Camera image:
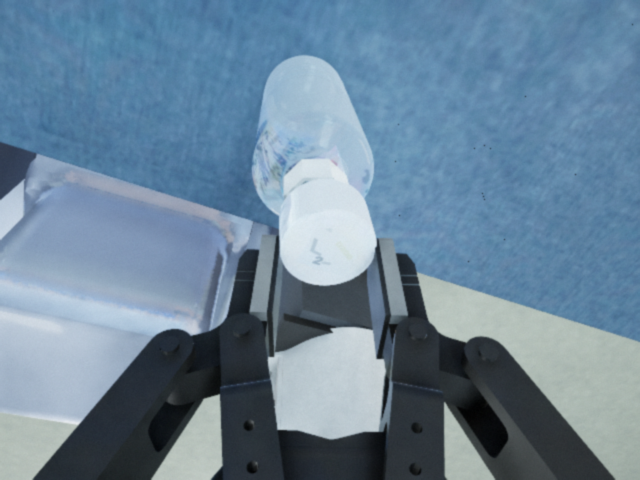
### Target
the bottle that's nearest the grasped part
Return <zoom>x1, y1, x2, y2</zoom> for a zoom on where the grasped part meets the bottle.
<zoom>240, 140, 390, 290</zoom>
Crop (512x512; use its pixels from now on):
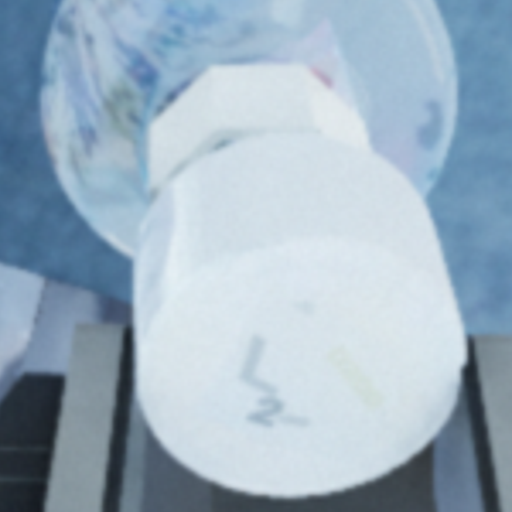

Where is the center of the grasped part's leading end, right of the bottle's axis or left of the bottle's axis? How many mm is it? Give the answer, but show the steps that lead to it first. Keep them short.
Leading end at [284, 257], bottle at [266, 233]
Gap along the axis ≈ 5.0 mm
Pushed straight on, it lands at [281, 235]
Its miss has a component of 14.5 px right
Scale that way ≈ 8.92 px/mm
Offset = 14.5 / 8.92 = 1.6 mm
Answer: right, 1.6 mm

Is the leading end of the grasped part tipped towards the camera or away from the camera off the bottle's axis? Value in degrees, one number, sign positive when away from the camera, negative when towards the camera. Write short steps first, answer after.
If it were straight, the grasped part would be seen about 30° from end-on
It's seen about 36° from end-on
Its tail end leans 36 - 30 = 6° away from the camera, so its leading end points towards the camera
Answer: -6
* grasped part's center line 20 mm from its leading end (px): [302, 373]
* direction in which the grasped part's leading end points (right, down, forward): [-0.08, -0.62, 0.78]
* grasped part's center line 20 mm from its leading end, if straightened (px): [296, 358]
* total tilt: 6°
